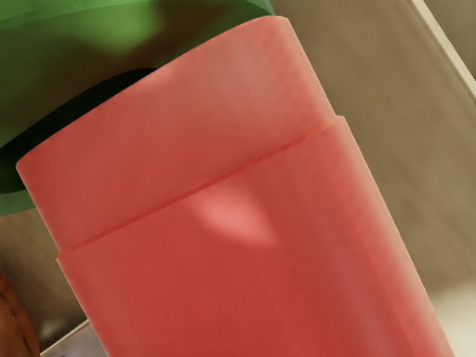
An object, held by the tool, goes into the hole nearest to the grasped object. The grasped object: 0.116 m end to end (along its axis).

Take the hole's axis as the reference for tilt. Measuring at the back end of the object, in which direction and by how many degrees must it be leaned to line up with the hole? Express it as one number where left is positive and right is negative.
+6°
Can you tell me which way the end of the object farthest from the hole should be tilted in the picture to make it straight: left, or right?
Left
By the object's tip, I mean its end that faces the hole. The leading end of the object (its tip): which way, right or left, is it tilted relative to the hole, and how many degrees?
Left, 6°
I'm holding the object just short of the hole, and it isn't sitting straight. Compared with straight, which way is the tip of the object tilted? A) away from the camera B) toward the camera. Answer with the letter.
B
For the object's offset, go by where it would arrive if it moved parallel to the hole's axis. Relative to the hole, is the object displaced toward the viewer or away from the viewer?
Toward the viewer
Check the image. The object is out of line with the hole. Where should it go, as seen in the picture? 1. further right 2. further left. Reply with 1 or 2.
2
